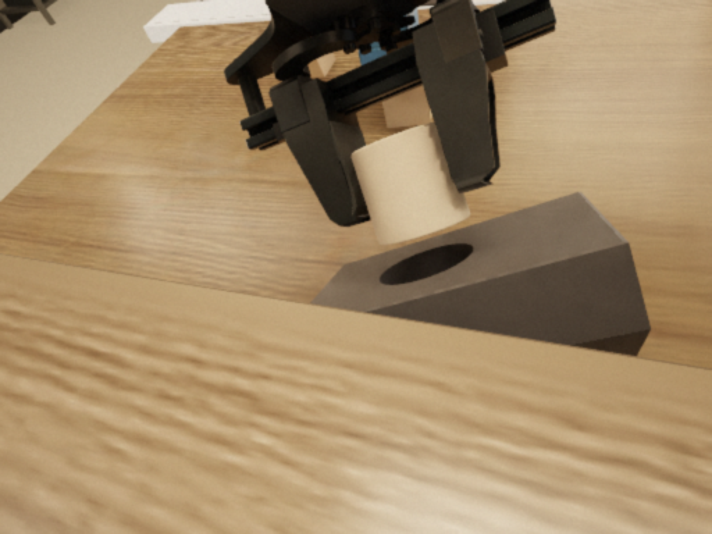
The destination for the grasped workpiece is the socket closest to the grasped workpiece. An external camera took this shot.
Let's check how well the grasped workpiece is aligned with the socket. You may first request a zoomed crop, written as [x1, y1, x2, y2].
[290, 80, 530, 320]
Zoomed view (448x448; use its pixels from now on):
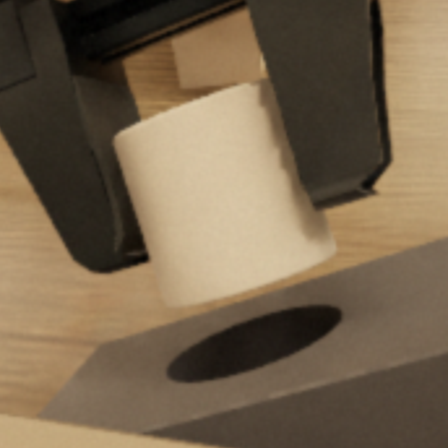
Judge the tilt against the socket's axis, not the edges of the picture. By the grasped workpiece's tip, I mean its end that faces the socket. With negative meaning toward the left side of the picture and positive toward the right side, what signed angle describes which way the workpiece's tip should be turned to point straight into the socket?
+2°
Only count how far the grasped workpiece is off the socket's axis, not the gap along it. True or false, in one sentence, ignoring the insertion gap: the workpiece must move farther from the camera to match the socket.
True, it must move farther from the camera.
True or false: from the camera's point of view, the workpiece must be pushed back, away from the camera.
True
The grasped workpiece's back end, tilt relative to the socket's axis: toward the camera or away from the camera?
away
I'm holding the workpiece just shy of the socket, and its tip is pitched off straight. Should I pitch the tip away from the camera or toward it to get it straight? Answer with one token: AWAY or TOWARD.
AWAY
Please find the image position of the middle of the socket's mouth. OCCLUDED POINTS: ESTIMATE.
(251, 342)
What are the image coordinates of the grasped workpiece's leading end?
(249, 279)
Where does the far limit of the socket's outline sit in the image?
(245, 320)
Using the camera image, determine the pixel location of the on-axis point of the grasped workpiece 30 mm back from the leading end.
(195, 109)
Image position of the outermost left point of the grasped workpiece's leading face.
(165, 306)
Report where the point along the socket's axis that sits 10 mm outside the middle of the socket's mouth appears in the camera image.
(233, 290)
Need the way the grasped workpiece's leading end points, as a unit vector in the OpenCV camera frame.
[0.32, 0.93, 0.15]
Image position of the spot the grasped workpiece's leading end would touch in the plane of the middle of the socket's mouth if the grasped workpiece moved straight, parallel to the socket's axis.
(271, 340)
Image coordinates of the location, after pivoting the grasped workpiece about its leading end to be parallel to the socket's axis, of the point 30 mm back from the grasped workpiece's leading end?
(189, 111)
